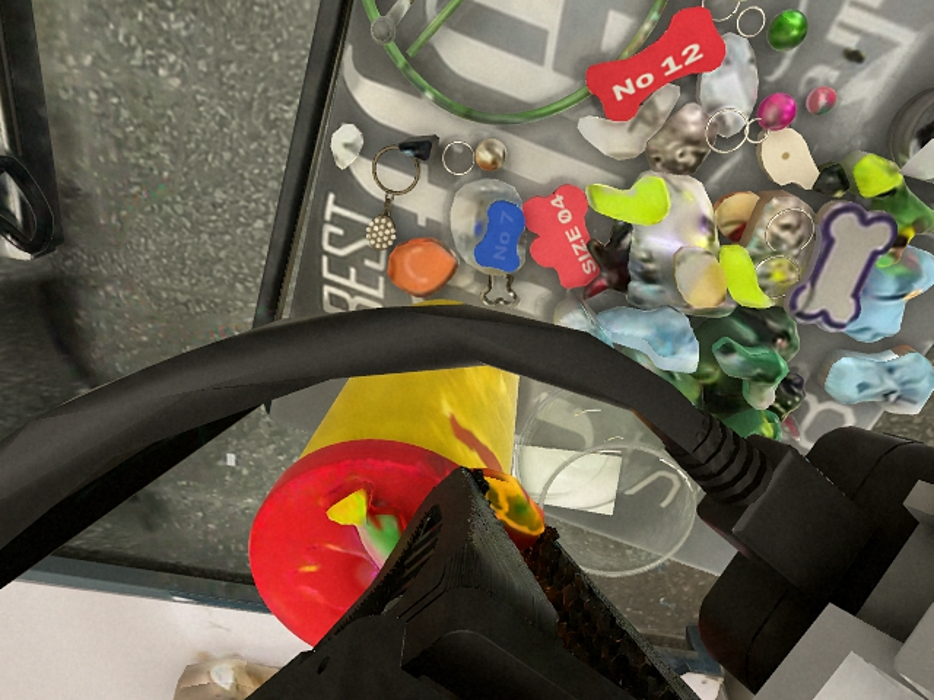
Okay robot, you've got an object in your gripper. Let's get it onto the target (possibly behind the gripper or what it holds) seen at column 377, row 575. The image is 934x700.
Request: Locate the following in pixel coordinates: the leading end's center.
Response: (491, 506)
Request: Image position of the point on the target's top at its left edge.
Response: (247, 549)
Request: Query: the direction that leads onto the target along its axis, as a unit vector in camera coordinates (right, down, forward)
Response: [0.09, -0.40, 0.91]
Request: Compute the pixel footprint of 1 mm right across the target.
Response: 3.1
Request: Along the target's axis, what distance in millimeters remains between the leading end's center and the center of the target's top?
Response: 4 mm
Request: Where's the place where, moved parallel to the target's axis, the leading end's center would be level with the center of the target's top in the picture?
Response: (491, 499)
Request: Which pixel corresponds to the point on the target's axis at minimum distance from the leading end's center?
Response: (375, 584)
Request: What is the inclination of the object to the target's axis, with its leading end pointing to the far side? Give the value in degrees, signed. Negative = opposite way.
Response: -0.4
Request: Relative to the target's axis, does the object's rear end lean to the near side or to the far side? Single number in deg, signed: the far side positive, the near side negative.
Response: 0.4
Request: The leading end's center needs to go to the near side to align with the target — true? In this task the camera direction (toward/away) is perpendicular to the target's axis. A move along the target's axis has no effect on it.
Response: No
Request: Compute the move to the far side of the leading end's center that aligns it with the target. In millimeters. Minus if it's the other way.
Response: 39
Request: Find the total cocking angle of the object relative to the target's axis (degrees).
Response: 0.4 degrees
